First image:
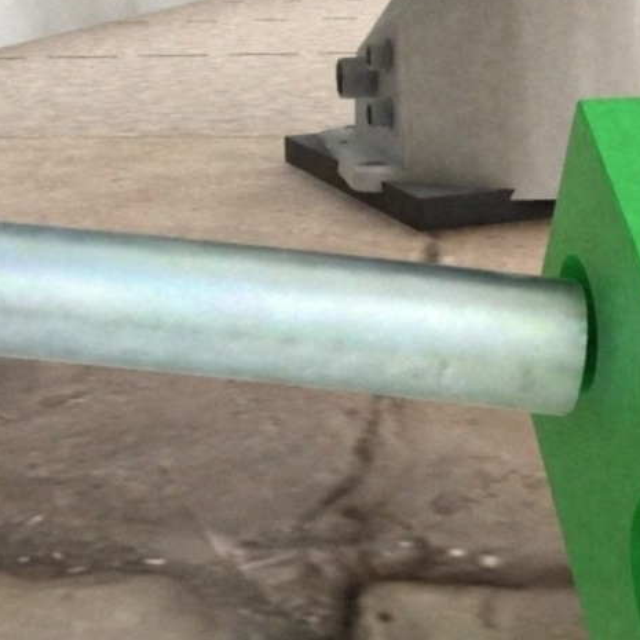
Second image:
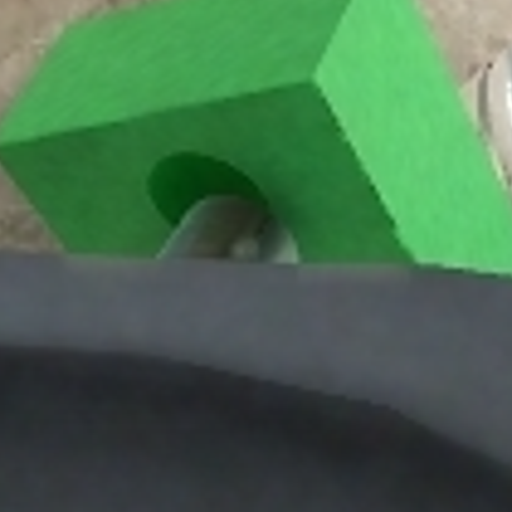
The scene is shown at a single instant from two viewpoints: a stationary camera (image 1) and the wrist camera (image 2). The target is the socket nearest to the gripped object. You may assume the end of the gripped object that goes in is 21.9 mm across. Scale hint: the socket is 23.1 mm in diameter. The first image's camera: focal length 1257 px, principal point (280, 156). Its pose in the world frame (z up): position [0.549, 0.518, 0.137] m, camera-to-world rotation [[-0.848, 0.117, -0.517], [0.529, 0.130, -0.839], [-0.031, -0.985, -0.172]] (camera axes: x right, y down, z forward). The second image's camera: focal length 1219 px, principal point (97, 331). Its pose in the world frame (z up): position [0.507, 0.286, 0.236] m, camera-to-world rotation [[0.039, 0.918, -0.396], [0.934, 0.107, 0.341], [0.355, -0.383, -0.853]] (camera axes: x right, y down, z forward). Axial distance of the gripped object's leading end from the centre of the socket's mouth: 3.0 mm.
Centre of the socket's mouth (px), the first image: (576, 323)
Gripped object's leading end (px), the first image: (573, 347)
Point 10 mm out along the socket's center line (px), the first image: (516, 326)
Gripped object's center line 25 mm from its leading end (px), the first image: (416, 332)
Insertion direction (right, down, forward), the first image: [1.00, -0.04, 0.05]
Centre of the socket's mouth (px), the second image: (208, 202)
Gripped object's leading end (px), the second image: (241, 245)
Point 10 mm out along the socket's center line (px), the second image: (186, 244)
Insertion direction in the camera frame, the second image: [0.41, -0.75, 0.51]
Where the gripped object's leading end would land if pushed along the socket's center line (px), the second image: (247, 232)
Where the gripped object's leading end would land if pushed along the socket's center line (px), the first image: (592, 346)
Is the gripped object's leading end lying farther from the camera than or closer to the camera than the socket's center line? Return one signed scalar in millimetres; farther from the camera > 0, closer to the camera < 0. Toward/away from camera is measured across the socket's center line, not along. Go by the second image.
2.7
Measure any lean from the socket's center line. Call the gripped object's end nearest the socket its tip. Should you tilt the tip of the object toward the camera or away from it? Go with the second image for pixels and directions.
toward
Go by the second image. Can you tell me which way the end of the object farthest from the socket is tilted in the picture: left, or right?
Left
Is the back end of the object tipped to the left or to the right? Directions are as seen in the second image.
left
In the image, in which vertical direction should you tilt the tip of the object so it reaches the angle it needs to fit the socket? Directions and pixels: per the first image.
Up
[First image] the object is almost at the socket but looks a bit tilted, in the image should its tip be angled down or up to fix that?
its tip should be angled up.
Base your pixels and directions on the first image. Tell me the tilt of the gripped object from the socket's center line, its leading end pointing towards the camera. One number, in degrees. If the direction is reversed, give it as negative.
3
